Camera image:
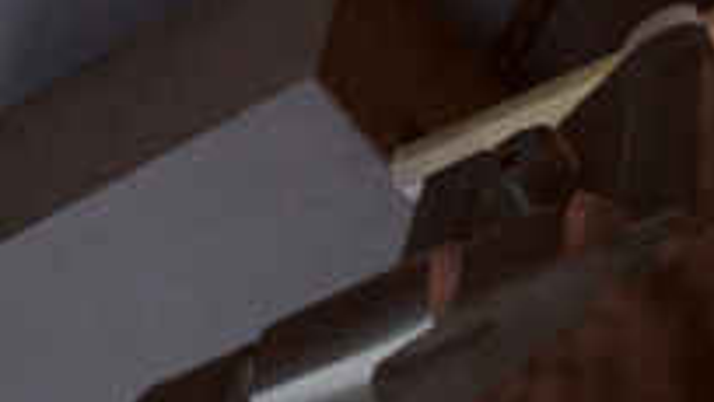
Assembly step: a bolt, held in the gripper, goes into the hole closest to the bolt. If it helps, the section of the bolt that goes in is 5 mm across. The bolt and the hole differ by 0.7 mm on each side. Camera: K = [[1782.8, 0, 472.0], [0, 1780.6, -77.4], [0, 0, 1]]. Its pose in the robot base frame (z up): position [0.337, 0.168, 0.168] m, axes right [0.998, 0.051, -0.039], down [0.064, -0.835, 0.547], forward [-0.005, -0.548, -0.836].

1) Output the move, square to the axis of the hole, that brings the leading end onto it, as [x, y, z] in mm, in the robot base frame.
[2.0, -2.6, -7.8]

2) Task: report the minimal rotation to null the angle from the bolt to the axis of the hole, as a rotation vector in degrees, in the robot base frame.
[-3, 5, 0]

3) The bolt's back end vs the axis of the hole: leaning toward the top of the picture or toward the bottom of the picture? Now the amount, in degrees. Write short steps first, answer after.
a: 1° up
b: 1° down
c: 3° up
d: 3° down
Leading end at (405, 177)
10 mm back along its center line: (499, 136)
If it were straight, that would be at (500, 129)
The difference has a component of 5.8 px toward the bottom of the picture
At about 11.76 px/mm, that's 5.8 / 11.76 = 0.5 mm
Its back end leans asin(0.5 / 10) = 3° that way, so its leading end points toward the top of the picture
Answer: d

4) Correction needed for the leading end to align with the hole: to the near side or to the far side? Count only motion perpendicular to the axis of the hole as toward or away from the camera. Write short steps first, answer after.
Leading end at (405, 177), hole at (420, 149)
Gap along the axis ≈ 1.4 mm
Pushed straight in, it lands at (393, 183)
Its miss has a component of 39.2 px to the near side
Scale that way ≈ 4.74 px/mm
Offset = 39.2 / 4.74 = 8.3 mm
Answer: far side
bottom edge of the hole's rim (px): (435, 180)
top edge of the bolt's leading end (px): (394, 150)
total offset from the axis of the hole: 8.4 mm
